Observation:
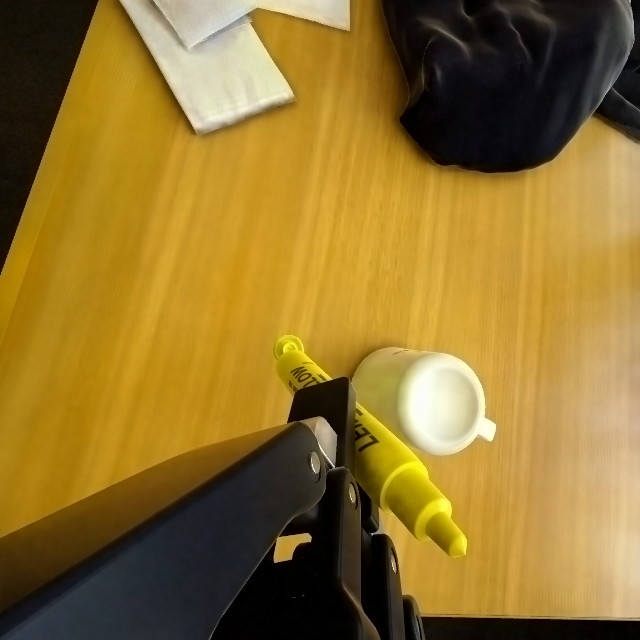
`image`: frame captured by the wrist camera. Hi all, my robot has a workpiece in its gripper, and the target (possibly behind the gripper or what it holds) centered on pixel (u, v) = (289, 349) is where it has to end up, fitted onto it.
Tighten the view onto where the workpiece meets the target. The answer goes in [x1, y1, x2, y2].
[230, 310, 330, 410]
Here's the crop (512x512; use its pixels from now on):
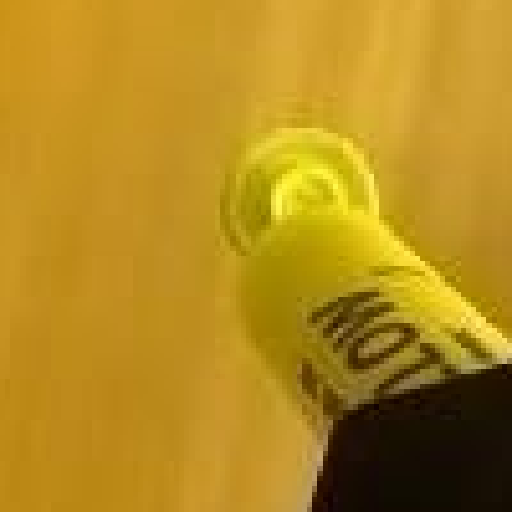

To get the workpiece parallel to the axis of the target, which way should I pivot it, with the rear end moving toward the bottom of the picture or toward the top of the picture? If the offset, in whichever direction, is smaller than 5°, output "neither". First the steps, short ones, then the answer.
Leading end at (314, 286)
20 mm back along its center line: (386, 363)
If it were straight, that would be at (342, 286)
The difference has a component of 78.0 px toward the bottom of the picture
At about 11.33 px/mm, that's 78.0 / 11.33 = 6.9 mm
Its rear end leans asin(6.9 / 20) = 20° that way, so its leading end points toward the top of the picture
=> Up

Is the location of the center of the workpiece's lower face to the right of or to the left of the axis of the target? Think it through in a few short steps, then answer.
Leading end at (314, 286), target at (303, 203)
Gap along the axis ≈ 24.9 mm
Pushed straight on, it lands at (288, 286)
Its miss has a component of 14.4 px to the left
Scale that way ≈ 8.57 px/mm
Offset = 14.4 / 8.57 = 1.7 mm
=> Left

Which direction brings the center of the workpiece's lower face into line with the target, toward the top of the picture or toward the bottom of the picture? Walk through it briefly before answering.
Leading end at (314, 286), target at (303, 203)
Gap along the axis ≈ 24.9 mm
Pushed straight on, it lands at (288, 286)
Its miss has a component of 83.4 px toward the bottom of the picture
Scale that way ≈ 8.64 px/mm
Offset = 83.4 / 8.64 = 9.7 mm
=> Up

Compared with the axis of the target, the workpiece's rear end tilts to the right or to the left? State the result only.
Right

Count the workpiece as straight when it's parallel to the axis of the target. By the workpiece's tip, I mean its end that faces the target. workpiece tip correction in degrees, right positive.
13

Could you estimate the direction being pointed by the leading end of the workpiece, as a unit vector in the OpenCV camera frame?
[-0.40, -0.22, 0.89]

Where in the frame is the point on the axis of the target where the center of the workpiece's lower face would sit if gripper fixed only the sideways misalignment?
(332, 191)
